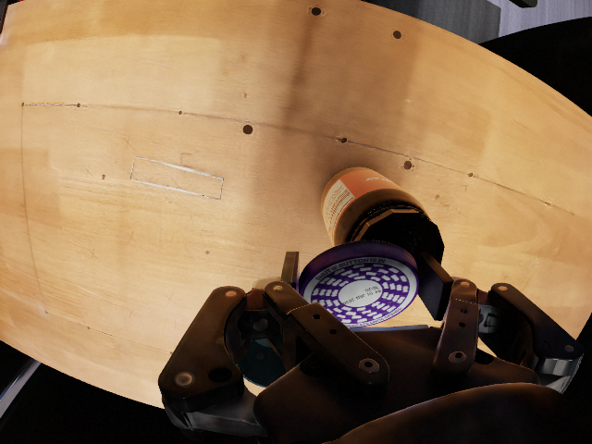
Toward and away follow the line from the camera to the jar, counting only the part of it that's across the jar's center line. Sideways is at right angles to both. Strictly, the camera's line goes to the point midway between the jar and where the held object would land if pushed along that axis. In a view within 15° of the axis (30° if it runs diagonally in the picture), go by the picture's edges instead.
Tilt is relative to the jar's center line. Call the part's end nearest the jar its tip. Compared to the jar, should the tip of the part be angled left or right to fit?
Left.
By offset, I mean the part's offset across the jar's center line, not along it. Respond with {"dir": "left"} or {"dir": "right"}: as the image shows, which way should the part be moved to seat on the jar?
{"dir": "right"}
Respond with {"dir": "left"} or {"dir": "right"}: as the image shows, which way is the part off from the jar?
{"dir": "left"}
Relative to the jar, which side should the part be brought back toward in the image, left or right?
Right
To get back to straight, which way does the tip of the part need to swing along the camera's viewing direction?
Away from the camera
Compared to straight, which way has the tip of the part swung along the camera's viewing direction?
Toward the camera
